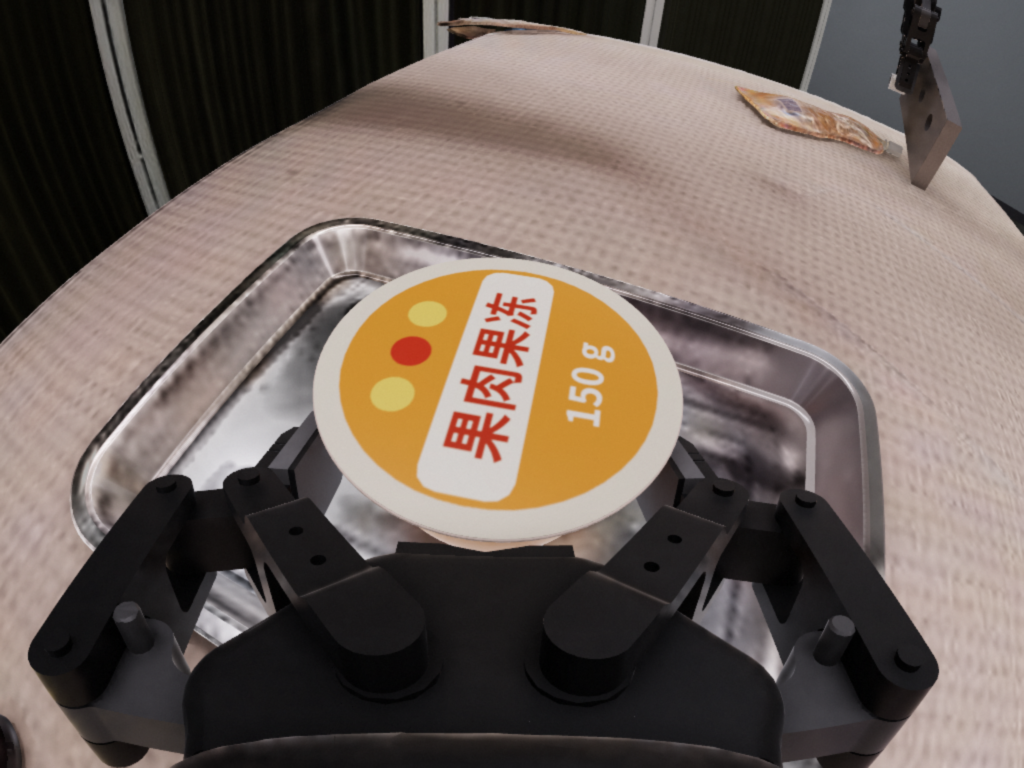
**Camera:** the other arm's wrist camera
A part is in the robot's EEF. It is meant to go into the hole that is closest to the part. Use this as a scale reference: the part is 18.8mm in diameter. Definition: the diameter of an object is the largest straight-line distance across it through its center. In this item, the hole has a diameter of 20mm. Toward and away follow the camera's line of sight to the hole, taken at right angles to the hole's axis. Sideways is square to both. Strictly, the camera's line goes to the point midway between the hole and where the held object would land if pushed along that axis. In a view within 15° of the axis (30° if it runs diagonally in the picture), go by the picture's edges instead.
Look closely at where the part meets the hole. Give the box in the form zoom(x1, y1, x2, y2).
zoom(860, 50, 960, 150)
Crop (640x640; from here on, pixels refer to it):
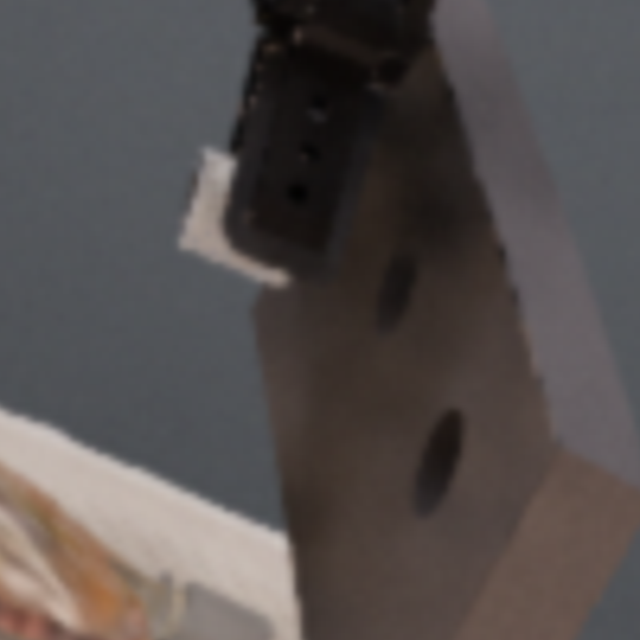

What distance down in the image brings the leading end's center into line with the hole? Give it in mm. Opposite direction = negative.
-0.3
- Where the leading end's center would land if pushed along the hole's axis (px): [396, 289]
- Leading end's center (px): [298, 241]
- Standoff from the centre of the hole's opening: 19.8 mm
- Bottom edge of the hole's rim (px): [379, 338]
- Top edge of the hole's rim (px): [413, 237]
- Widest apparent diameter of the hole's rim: 106 px
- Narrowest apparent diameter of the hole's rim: 31 px
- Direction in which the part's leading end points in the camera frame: [0.83, 0.41, -0.38]
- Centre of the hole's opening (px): [396, 287]
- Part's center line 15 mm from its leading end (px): [220, 208]

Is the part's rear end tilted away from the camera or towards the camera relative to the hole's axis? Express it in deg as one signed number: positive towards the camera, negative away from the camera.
-8

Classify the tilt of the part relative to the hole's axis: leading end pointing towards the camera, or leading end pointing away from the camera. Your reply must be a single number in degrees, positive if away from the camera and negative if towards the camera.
-8
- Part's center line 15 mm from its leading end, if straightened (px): [223, 205]
